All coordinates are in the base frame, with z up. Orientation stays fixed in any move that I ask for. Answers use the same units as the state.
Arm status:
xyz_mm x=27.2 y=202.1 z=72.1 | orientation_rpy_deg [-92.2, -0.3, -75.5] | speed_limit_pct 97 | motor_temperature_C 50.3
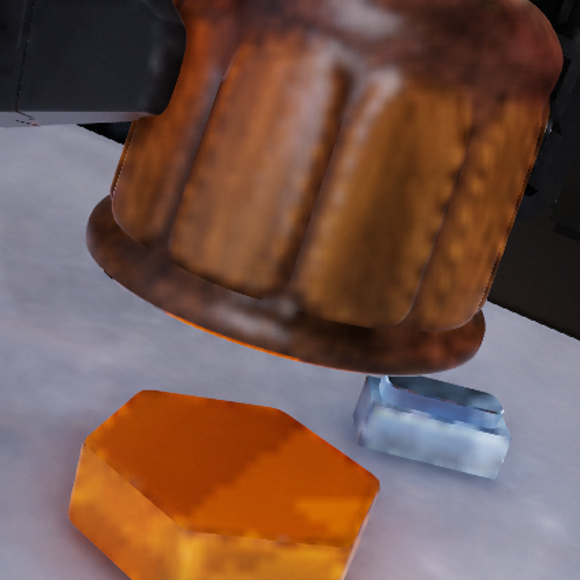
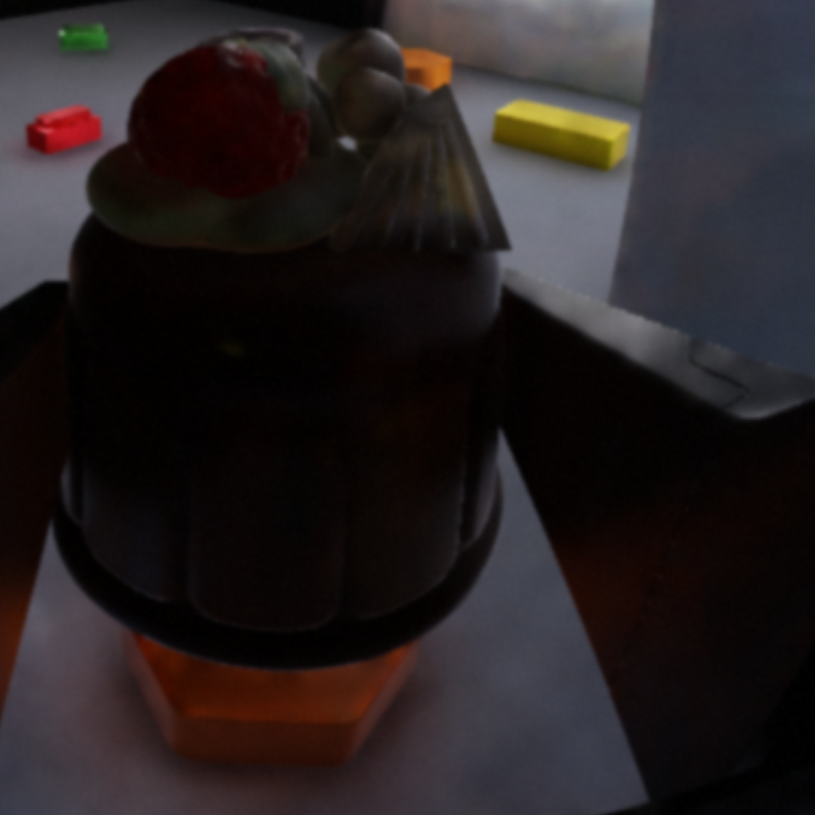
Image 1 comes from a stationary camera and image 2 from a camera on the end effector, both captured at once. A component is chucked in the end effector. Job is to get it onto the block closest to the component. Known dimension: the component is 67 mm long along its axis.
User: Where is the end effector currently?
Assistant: x=27.2 y=202.1 z=72.1
